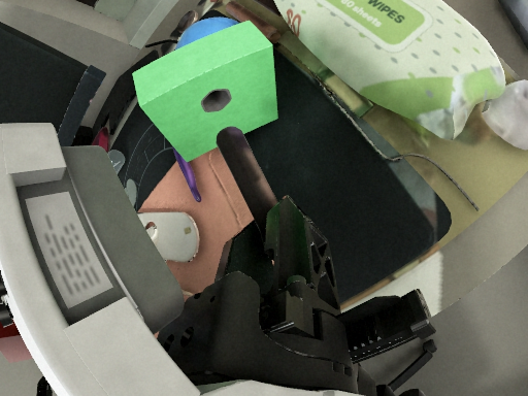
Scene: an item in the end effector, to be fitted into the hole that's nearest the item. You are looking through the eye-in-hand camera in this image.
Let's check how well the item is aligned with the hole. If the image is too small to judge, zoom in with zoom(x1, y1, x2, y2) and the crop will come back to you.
zoom(100, 40, 310, 250)
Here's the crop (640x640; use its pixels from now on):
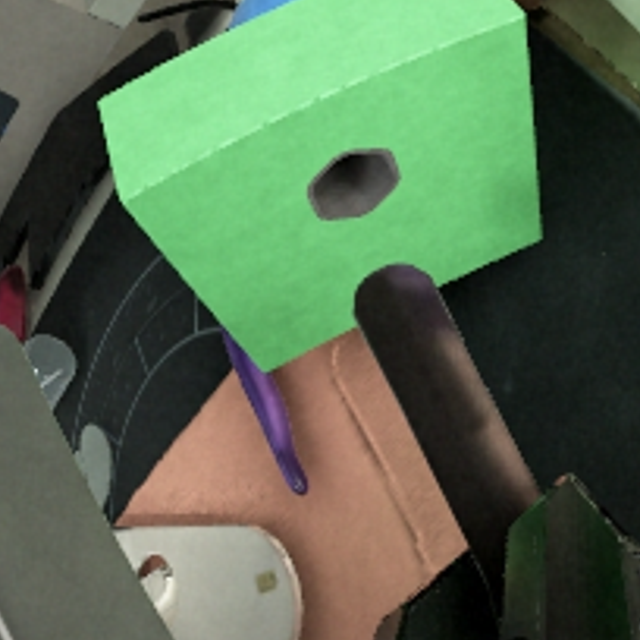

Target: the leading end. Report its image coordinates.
(386, 286)

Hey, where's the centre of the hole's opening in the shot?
(354, 185)

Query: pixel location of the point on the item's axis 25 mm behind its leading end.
(429, 372)

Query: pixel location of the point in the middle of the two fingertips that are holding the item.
(525, 520)

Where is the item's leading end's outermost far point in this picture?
(397, 306)

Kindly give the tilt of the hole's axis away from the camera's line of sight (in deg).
48.2

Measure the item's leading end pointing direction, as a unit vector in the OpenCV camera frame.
[-0.42, -0.82, 0.40]

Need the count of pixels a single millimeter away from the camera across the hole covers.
2.8

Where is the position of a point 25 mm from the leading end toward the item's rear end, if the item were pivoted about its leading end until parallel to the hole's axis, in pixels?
(433, 378)

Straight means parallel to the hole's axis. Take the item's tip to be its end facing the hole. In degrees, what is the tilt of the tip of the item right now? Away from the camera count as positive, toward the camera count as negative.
+6.1°
